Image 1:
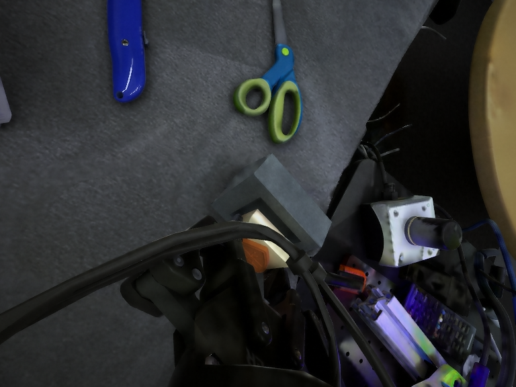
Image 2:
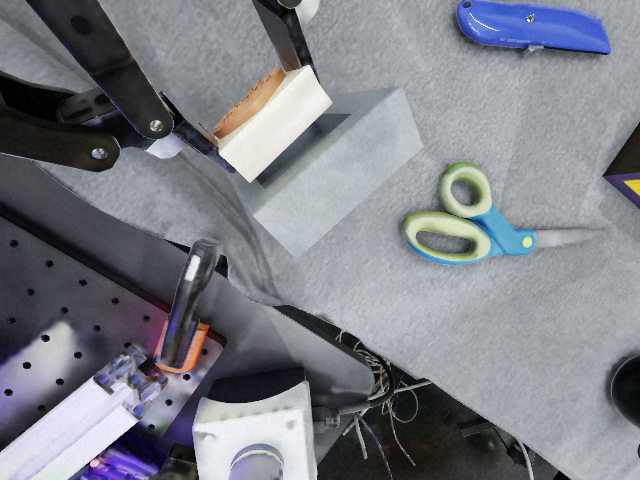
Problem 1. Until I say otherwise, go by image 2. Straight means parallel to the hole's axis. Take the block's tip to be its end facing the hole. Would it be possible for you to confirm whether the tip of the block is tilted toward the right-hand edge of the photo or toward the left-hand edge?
It is tilted toward the right-hand edge.

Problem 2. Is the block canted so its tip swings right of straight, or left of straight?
Right

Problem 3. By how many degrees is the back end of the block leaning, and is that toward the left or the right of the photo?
4°, toward the left.

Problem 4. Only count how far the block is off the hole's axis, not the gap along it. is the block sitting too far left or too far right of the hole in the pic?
too far left

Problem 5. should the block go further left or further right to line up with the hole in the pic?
further right

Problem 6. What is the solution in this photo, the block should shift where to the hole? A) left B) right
B

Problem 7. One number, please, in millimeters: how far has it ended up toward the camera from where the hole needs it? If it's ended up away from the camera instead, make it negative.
-2.6 mm

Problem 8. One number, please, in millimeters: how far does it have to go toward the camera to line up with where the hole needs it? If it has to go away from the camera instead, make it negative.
+2.6 mm

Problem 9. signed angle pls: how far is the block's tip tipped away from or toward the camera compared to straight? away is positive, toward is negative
+2°

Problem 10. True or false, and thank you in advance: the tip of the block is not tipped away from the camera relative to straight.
False

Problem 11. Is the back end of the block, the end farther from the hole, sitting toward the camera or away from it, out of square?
Toward the camera
